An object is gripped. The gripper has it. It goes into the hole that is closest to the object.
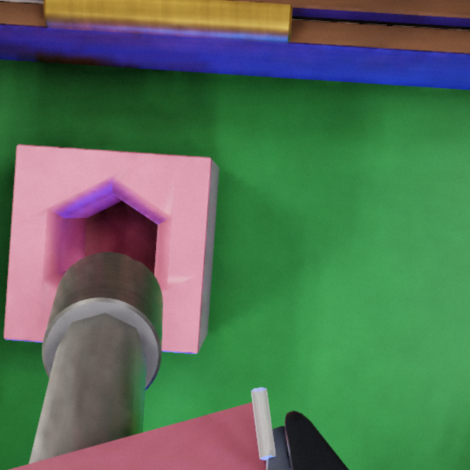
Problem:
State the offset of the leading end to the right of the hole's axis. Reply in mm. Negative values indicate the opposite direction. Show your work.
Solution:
Leading end at (109, 301), hole at (107, 249)
Gap along the axis ≈ 30.3 mm
Pushed straight in, it lands at (139, 285)
Its miss has a component of 32.3 px to the right
Scale that way ≈ 7.55 px/mm
Offset = 32.3 / 7.55 = 4.3 mm
Answer: +4.3
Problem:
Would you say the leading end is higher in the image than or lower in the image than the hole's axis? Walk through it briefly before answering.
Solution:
Leading end at (109, 301), hole at (107, 249)
Gap along the axis ≈ 30.3 mm
Pushed straight in, it lands at (139, 285)
Its miss has a component of 36.3 px toward the bottom of the picture
Scale that way ≈ 7.58 px/mm
Offset = 36.3 / 7.58 = 4.8 mm
Answer: Lower
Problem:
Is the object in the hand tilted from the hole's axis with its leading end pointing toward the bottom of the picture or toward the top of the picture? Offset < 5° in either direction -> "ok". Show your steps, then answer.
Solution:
Leading end at (109, 301)
30 mm back along its center line: (90, 433)
If it were straight, that would be at (61, 328)
The difference has a component of 107.2 px toward the bottom of the picture
At about 12.23 px/mm, that's 107.2 / 12.23 = 8.8 mm
Its rear end leans asin(8.8 / 30) = 17° that way, so its leading end points toward the top of the picture
Answer: Up
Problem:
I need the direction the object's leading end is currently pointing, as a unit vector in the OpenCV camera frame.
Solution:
[-0.03, -0.30, 0.95]
